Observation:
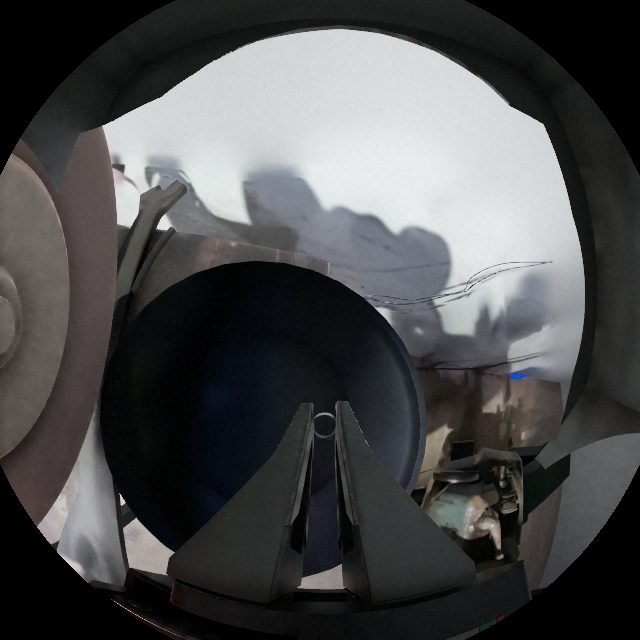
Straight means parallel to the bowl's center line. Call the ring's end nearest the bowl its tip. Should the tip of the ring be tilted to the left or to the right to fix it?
The tip should be tilted to the left.

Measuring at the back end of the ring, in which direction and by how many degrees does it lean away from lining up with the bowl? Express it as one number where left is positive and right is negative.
+16°

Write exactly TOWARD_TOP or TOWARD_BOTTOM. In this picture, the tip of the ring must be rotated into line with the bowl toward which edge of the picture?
TOWARD_BOTTOM

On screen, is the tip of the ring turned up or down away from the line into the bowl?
up

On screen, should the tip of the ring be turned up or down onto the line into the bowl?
down

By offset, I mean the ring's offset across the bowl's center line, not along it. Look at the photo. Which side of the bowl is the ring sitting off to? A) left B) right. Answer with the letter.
B

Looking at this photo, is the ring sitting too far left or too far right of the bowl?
It's sitting too far right.
